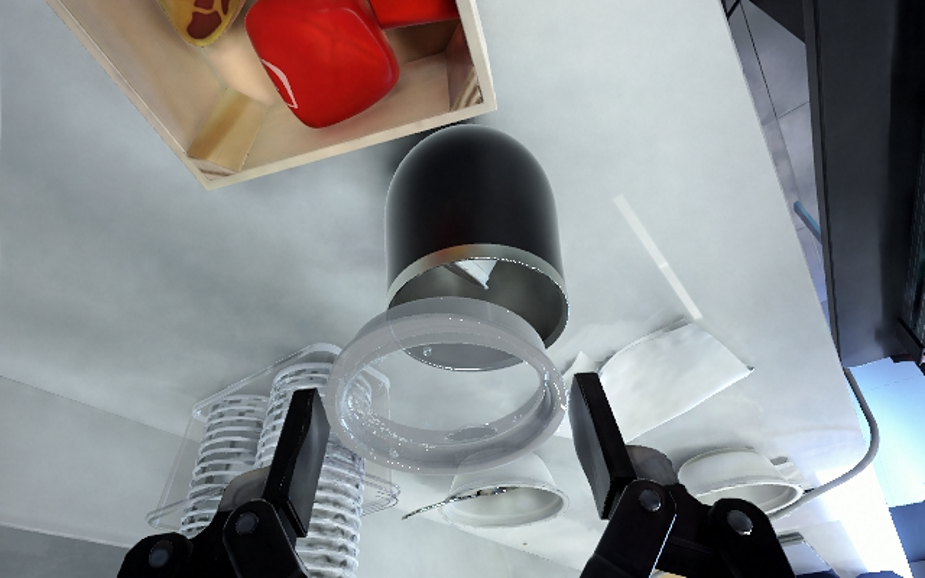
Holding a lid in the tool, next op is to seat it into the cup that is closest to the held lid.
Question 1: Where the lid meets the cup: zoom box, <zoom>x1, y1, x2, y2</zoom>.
<zoom>200, 50, 650, 500</zoom>
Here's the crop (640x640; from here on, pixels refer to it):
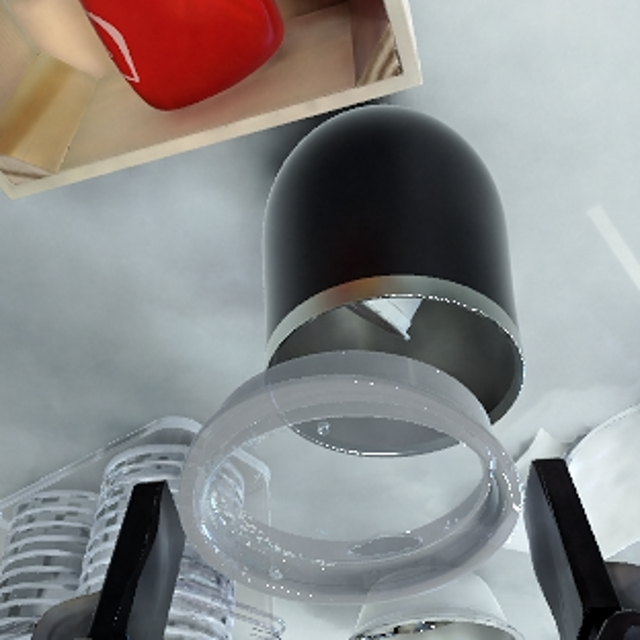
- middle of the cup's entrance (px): [394, 387]
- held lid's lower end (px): [352, 459]
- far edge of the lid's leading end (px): [359, 543]
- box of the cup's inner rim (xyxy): [270, 299, 518, 454]
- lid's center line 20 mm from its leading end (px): [354, 527]
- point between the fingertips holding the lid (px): [350, 458]
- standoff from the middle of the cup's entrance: 35.2 mm
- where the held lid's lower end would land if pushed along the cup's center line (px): [350, 352]
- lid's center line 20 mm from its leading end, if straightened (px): [354, 534]
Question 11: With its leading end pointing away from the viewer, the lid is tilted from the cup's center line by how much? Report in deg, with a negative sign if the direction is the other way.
8
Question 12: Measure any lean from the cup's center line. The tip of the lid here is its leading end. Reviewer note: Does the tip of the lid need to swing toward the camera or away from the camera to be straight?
The tip needs to swing 8° toward the camera.
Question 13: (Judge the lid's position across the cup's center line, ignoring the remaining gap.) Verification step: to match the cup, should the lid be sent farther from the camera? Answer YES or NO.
YES
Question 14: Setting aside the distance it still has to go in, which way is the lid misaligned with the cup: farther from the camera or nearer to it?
Nearer
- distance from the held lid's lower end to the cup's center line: 21.2 mm
